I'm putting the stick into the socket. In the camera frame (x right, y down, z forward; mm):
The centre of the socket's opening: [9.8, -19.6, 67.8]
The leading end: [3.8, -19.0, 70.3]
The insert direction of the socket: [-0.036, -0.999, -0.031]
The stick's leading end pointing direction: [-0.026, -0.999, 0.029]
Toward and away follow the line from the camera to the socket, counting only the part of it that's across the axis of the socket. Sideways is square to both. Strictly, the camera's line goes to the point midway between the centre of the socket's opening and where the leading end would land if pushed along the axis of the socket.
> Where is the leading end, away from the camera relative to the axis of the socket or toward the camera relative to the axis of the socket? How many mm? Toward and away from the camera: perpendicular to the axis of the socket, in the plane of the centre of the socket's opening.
away, 2 mm

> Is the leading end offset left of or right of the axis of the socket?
left

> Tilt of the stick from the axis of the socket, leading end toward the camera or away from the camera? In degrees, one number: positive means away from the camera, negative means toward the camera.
4
